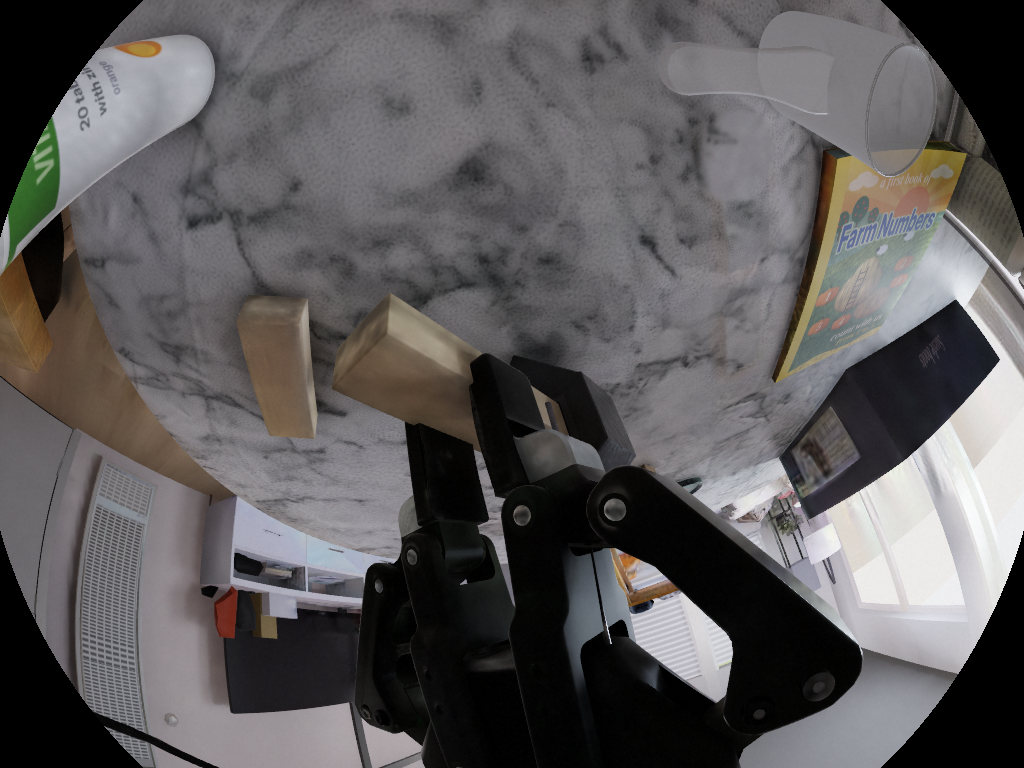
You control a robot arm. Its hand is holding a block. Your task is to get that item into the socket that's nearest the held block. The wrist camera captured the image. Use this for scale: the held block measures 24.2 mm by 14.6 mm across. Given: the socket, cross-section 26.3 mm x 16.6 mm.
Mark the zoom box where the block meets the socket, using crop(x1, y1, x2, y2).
crop(220, 220, 610, 610)
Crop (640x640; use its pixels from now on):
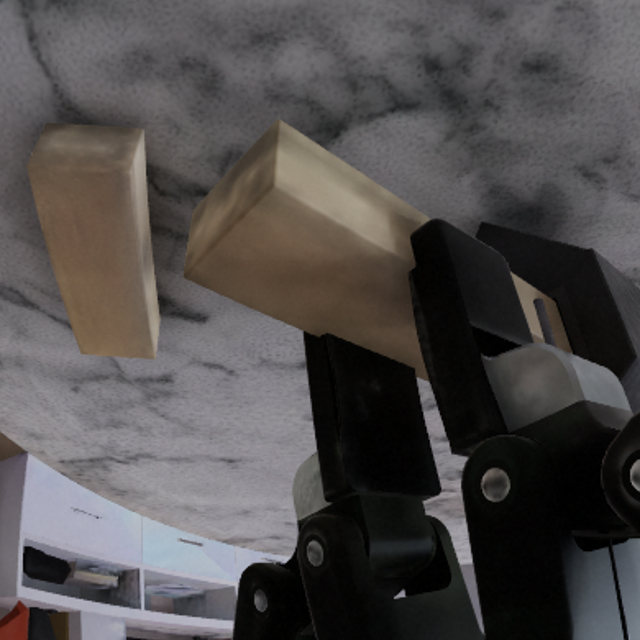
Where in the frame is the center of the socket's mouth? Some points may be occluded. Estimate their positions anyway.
(519,353)
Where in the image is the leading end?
(520,353)
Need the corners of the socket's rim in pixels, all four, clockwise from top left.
(469,349), (555,296), (576,357), (484,408)
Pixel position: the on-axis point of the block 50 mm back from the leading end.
(351,265)
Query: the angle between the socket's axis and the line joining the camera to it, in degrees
39°
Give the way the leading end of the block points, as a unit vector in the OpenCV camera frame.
[0.62, 0.39, 0.68]
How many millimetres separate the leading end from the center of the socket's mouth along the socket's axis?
3.5 mm
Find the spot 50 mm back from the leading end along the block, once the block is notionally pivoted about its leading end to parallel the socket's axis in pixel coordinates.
(352,269)
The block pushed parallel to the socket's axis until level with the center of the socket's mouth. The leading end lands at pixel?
(529,357)
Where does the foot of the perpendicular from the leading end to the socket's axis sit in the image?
(511,349)
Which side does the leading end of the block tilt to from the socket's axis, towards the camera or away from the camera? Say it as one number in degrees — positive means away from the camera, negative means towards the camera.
-1
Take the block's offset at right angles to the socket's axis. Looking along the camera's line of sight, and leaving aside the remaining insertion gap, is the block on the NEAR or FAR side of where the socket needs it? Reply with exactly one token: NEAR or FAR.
NEAR
